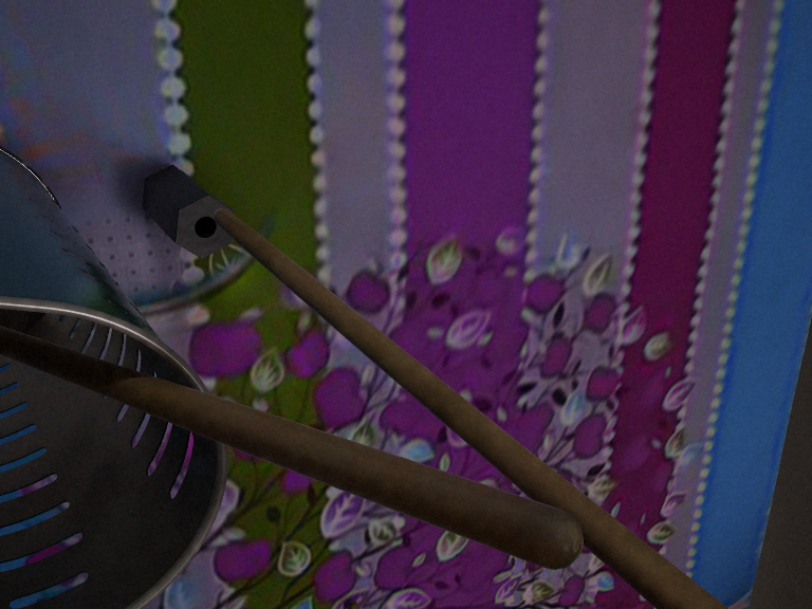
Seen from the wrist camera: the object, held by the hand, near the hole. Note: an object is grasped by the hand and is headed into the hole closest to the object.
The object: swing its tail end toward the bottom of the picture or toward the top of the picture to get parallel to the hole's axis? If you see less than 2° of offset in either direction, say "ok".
Up
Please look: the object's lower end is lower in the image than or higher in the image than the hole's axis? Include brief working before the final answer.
Leading end at (218, 214), hole at (205, 227)
Gap along the axis ≈ 15.0 mm
Pushed straight in, it lands at (202, 200)
Its miss has a component of 27.6 px toward the top of the picture
Scale that way ≈ 3.23 px/mm
Offset = 27.6 / 3.23 = 8.5 mm
So: Higher
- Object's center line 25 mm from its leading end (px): (260, 248)
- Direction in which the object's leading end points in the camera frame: [-0.58, -0.43, 0.70]
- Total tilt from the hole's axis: 9°
